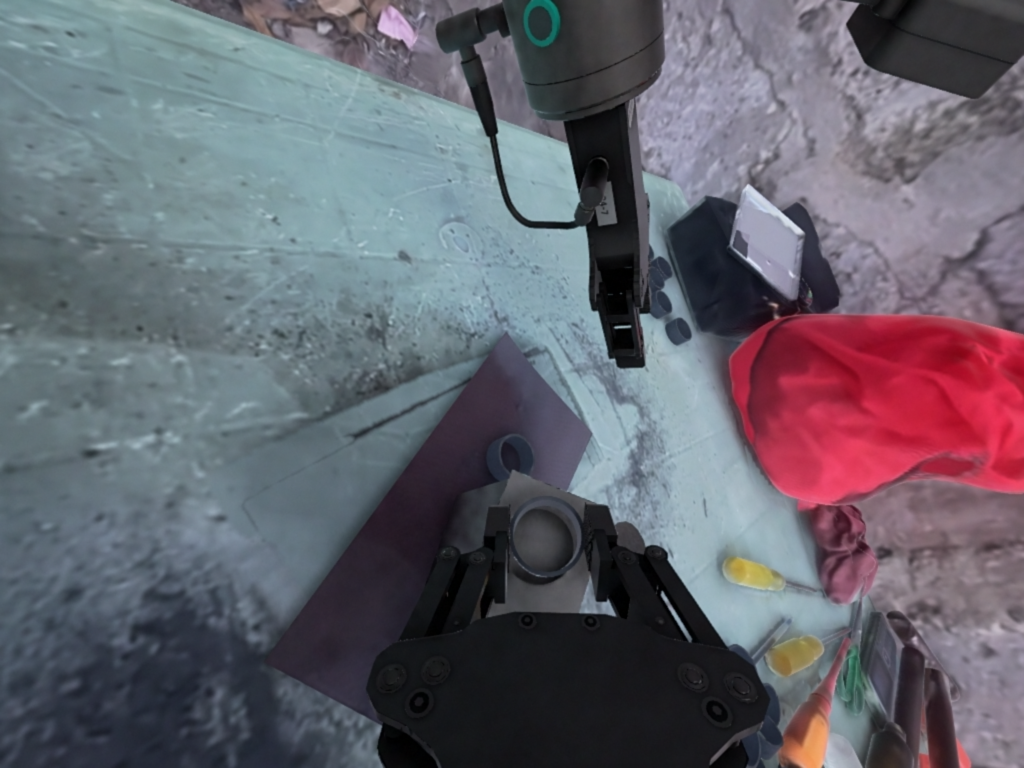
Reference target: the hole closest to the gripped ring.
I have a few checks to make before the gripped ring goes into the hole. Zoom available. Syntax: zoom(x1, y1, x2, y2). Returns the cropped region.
zoom(470, 490, 610, 630)
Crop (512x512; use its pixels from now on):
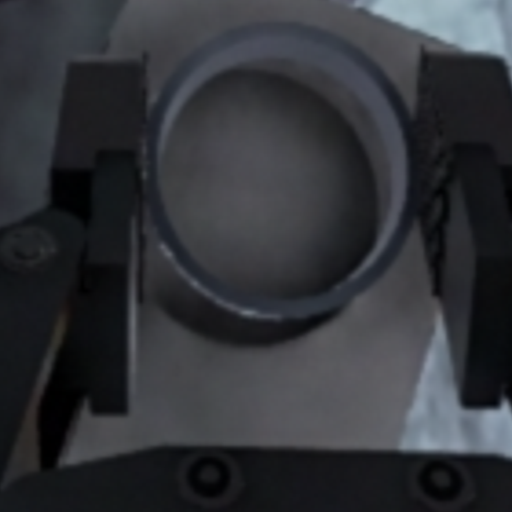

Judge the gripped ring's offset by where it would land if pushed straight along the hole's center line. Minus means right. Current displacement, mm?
-2.6 mm

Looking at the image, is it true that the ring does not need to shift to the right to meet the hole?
Yes

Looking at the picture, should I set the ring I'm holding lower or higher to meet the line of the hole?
lower

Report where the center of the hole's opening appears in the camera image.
[250, 197]

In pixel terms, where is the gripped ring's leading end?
[275, 176]

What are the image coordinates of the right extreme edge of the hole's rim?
[386, 197]

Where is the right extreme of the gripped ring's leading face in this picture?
[406, 176]

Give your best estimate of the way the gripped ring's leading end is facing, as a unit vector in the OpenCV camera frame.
[0.03, 0.42, 0.91]

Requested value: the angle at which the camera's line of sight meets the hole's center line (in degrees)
5

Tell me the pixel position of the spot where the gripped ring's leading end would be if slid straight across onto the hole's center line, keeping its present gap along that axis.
[253, 189]

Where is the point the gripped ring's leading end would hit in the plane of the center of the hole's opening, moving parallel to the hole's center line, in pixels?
[271, 184]
